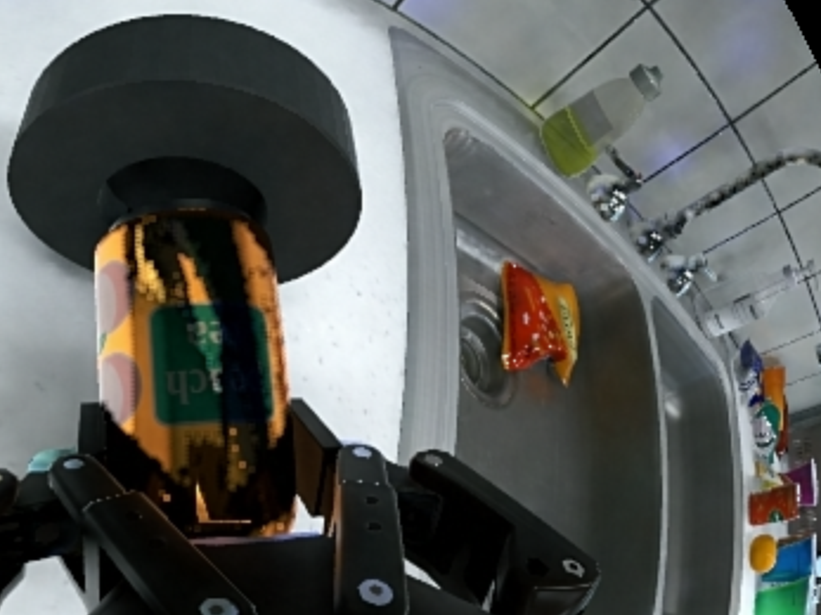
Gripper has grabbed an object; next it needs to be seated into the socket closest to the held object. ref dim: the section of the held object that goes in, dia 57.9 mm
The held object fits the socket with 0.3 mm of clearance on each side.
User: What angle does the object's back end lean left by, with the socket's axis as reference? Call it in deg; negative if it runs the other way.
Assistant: -9

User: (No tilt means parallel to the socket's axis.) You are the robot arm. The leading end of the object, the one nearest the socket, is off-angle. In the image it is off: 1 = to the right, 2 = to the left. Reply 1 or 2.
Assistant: 2

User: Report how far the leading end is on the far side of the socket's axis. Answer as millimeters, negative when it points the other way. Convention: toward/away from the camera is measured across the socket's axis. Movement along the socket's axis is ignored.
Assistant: -2.8

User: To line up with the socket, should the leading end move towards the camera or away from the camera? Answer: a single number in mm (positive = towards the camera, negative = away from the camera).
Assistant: -2.8

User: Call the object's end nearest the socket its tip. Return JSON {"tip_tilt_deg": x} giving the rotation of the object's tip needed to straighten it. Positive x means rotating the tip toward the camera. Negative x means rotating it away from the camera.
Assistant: {"tip_tilt_deg": -8}

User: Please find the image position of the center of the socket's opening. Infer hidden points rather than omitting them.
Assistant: (182,212)

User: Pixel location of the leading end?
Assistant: (181,233)

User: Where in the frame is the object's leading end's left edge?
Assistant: (107,237)

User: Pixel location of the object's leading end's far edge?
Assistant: (177,261)

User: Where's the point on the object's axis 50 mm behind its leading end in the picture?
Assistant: (193,381)

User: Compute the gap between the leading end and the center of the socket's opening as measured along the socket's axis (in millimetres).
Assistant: 10.4 mm

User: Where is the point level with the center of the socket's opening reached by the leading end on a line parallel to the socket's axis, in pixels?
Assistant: (183,208)
